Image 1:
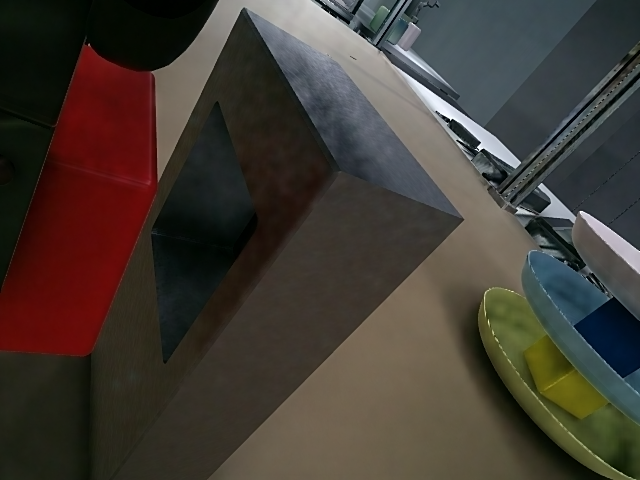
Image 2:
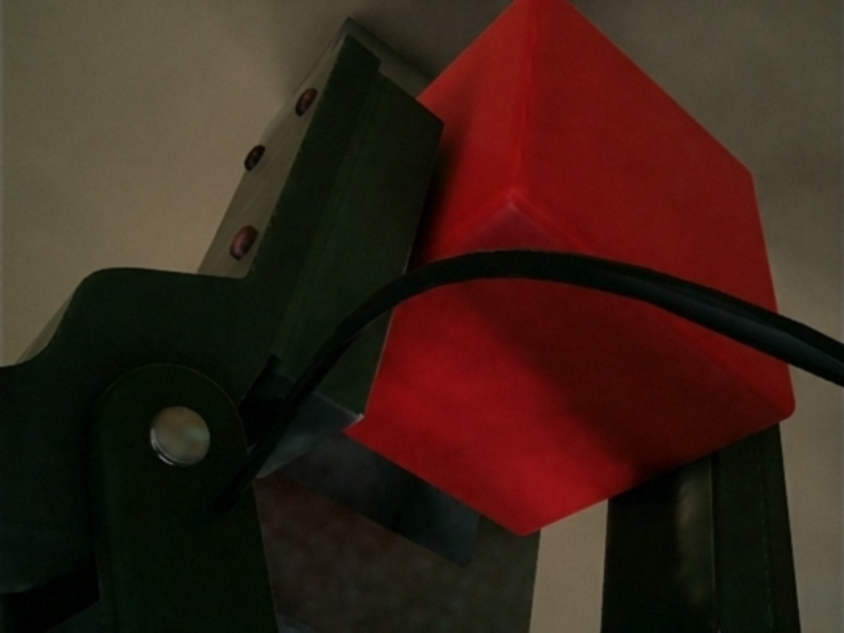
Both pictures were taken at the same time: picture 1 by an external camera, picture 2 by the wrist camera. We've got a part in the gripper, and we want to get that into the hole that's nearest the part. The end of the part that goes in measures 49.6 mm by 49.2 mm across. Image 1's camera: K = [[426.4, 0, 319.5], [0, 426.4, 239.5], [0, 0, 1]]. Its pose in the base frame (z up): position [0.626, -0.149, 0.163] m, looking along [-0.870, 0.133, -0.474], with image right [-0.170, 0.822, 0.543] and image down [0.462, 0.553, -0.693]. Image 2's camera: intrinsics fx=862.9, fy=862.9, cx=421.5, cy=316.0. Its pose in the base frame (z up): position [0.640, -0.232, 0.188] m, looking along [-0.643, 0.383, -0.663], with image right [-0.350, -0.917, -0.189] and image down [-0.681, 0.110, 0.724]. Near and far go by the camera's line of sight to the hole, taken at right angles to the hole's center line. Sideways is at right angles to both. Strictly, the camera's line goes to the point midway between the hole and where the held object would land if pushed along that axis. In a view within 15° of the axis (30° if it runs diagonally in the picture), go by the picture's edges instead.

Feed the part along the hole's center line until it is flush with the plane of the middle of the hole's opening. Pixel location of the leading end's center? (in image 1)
(196,224)
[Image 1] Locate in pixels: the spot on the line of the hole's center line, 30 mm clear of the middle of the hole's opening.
(62,198)
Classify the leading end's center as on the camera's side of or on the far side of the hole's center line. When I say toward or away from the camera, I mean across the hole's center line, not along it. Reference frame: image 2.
camera's side
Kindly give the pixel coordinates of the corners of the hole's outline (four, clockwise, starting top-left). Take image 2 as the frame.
(303,219), (507,349), (469,571), (208,435)
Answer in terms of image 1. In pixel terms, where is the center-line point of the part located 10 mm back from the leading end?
(77,197)
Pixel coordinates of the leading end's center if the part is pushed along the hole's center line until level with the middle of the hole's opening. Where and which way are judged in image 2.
(369,392)
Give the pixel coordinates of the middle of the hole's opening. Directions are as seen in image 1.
(191,227)
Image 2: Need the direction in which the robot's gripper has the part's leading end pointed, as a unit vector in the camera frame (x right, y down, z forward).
[-0.62, 0.47, 0.62]
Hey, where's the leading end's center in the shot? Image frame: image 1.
(125,208)
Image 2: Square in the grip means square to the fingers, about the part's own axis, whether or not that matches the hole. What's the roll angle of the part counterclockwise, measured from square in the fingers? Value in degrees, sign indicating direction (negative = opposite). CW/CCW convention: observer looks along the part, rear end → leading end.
0
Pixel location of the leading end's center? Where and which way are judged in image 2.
(423,349)
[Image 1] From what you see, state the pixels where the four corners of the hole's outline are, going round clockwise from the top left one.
(217,98), (259,224), (163,366), (150,230)
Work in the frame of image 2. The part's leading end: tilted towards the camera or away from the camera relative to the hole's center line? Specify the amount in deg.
4° towards
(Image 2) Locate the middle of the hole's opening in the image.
(381,385)
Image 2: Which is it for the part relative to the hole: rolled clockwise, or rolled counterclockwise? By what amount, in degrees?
2° counterclockwise
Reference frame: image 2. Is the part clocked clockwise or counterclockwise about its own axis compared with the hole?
counterclockwise
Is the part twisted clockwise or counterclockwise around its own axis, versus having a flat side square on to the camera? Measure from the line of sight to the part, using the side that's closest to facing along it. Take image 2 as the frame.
counterclockwise
